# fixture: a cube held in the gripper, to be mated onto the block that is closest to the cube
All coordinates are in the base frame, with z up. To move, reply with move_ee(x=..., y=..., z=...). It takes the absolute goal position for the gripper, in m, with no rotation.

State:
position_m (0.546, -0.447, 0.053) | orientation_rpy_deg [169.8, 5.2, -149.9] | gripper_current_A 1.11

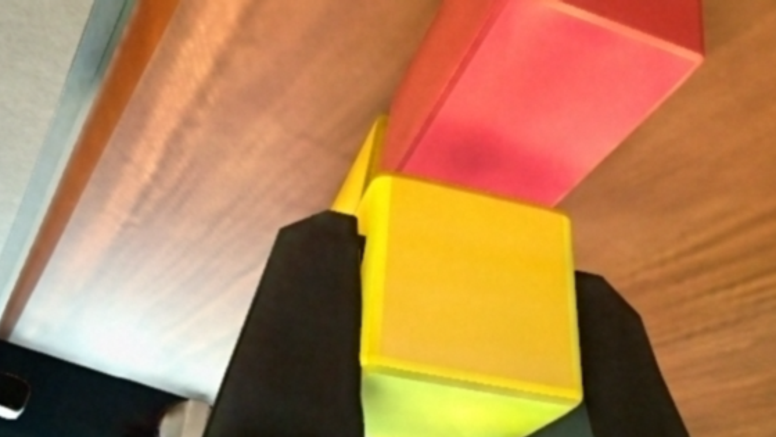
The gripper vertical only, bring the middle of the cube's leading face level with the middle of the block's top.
move_ee(x=0.546, y=-0.447, z=0.037)
